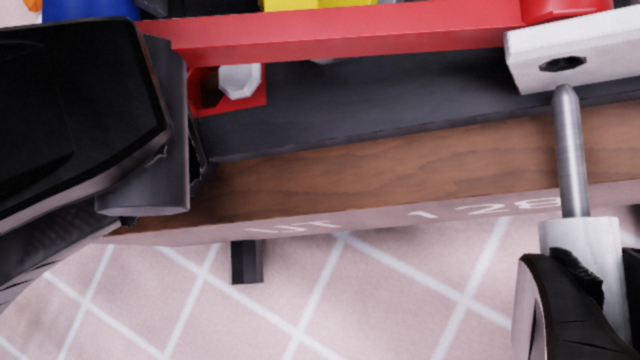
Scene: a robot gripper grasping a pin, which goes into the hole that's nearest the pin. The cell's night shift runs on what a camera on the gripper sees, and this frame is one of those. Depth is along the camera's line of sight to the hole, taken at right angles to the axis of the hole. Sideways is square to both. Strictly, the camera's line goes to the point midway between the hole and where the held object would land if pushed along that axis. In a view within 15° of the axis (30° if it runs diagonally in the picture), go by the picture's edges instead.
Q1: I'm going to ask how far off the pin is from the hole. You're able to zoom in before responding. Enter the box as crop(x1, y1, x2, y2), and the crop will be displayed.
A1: crop(440, 50, 640, 250)
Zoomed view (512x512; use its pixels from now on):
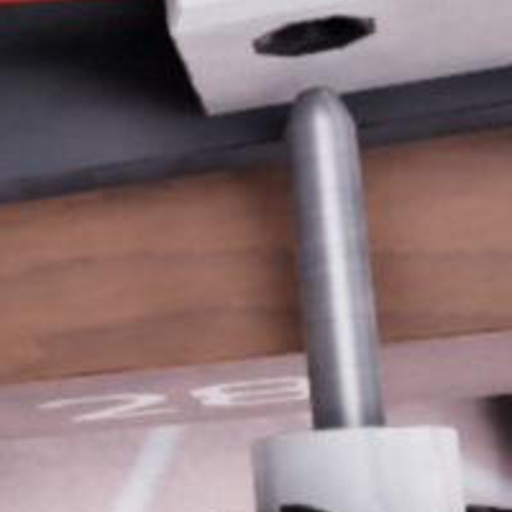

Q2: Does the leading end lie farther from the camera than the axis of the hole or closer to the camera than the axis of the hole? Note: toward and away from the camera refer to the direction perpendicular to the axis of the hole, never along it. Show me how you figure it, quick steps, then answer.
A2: Leading end at [315, 90], hole at [313, 35]
Gap along the axis ≈ 1.2 mm
Pushed straight in, it lands at [313, 75]
Its miss has a component of 39.1 px farther from the camera
Scale that way ≈ 3.94 px/mm
Offset = 39.1 / 3.94 = 9.9 mm
So: farther

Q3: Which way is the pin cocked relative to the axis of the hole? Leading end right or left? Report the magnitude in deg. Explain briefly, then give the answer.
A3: Leading end at [315, 90]
30 mm back along its center line: [355, 486]
If it were straight, that would be at [365, 485]
The difference has a component of 10.4 px left
At about 14.81 px/mm, that's 10.4 / 14.81 = 0.7 mm
Its rear end leans asin(0.7 / 30) = 1° that way, so its leading end points right
So: 1 degree right
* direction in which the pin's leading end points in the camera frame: [-0.04, -0.99, 0.15]
